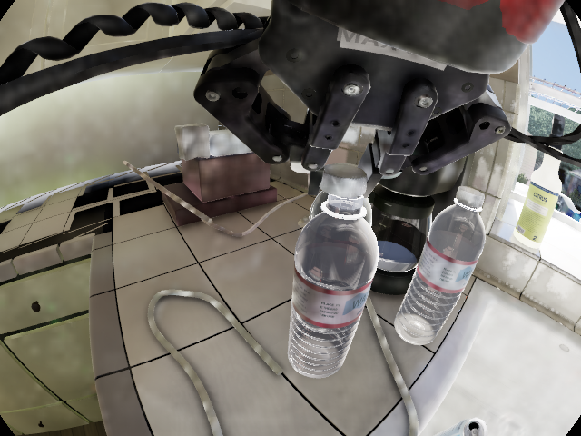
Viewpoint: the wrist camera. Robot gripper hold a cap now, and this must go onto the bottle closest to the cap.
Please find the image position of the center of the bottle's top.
[346, 193]
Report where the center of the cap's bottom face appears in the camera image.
[342, 187]
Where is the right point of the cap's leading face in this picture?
[365, 191]
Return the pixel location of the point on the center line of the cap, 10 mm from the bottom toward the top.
[344, 172]
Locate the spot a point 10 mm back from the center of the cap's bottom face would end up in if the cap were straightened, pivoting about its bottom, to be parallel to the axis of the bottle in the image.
[344, 172]
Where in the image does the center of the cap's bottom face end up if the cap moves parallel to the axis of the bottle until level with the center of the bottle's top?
[341, 196]
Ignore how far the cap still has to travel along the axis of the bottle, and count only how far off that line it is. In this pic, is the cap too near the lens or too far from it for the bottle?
Too near
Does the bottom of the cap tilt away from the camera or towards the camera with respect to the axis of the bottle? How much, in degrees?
away, 4°
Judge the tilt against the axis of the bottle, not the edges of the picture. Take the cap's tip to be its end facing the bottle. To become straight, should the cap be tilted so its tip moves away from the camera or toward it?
It should be tilted so its tip moves toward the camera.
